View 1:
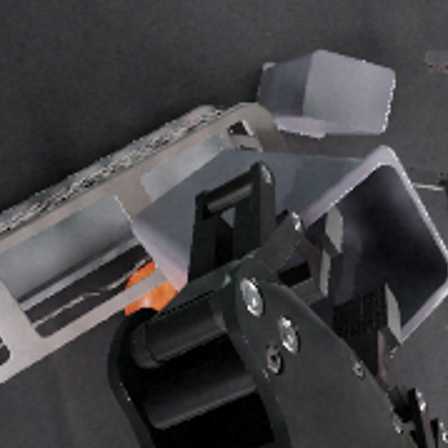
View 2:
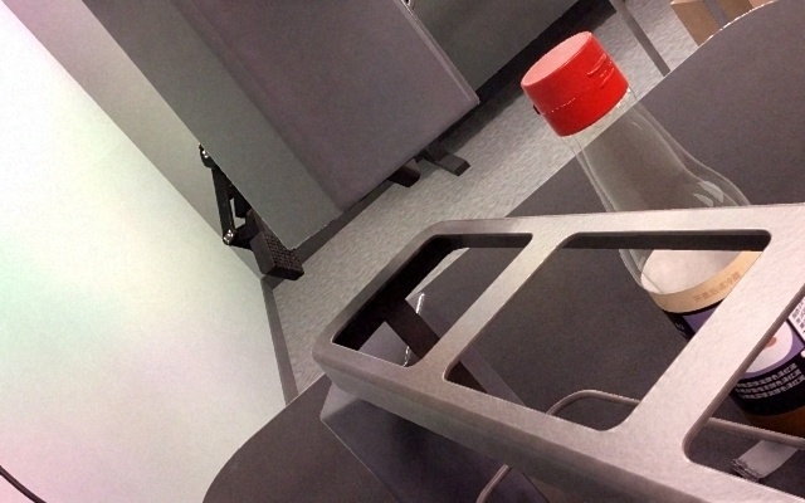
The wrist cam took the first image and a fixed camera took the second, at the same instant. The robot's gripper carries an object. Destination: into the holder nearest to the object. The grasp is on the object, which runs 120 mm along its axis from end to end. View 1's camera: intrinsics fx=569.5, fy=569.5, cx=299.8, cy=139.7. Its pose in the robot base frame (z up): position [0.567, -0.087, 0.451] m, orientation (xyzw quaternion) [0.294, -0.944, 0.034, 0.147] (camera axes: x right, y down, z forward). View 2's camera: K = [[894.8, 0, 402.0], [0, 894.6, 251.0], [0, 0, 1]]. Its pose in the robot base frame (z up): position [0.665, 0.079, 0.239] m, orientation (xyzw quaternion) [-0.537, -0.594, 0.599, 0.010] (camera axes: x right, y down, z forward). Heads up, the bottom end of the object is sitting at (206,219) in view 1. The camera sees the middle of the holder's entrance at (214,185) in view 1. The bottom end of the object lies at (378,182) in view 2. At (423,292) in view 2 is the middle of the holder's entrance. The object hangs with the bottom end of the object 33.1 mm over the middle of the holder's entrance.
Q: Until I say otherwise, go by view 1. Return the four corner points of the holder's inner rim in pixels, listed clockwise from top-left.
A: (137,177), (245,117), (286,192), (183,255)
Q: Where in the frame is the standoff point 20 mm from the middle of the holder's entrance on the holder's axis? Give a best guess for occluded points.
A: (221,189)
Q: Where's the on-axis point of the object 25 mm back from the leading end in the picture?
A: (226,228)
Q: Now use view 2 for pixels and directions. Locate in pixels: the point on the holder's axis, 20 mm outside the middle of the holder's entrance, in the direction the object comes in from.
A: (375,238)
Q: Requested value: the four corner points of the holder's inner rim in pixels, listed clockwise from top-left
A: (431,234), (539,233), (413,371), (327,342)
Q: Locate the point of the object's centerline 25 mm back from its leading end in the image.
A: (314,100)
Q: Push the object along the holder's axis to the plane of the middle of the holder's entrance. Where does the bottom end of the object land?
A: (461,278)
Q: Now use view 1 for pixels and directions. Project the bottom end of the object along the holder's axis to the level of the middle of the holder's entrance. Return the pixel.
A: (197,209)
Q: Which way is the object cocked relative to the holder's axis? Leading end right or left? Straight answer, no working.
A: Left
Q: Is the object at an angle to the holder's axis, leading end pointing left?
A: Yes
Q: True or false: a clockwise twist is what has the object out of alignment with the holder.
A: False
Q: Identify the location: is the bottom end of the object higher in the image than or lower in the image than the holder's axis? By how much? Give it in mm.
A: 12 mm lower
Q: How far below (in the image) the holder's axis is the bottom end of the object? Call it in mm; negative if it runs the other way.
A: +12
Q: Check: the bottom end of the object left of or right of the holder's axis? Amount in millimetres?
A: 9 mm left
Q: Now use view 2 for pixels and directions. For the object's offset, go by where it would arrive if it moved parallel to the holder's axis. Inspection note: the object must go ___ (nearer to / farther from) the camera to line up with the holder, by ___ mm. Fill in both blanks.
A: Farther from, 11 mm
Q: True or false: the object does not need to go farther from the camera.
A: False
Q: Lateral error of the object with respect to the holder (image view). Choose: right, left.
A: Right
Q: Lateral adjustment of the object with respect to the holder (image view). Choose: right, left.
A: Left
